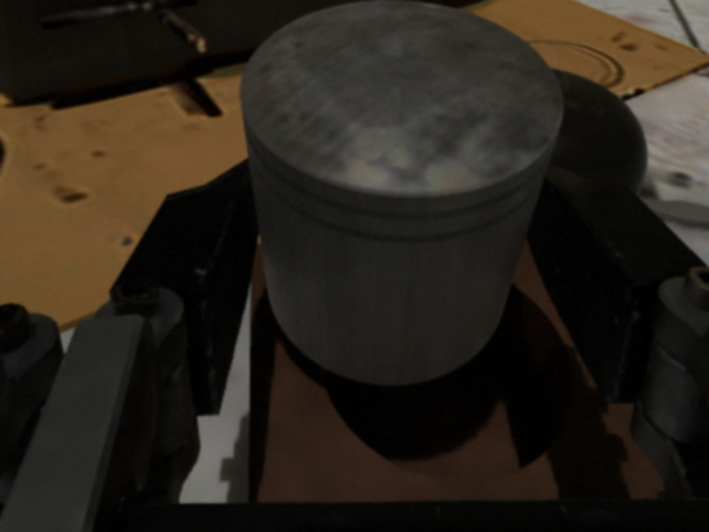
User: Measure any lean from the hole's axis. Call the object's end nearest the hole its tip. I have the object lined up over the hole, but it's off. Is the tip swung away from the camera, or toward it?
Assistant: Away from the camera.
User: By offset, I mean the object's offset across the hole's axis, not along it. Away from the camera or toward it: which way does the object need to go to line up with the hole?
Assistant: toward
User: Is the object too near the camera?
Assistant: No
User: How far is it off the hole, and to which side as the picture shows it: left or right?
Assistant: 15.1 mm to the left
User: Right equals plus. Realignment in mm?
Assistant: 15.1 mm
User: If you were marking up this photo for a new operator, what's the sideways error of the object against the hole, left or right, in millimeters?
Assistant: Left, 15.1 mm
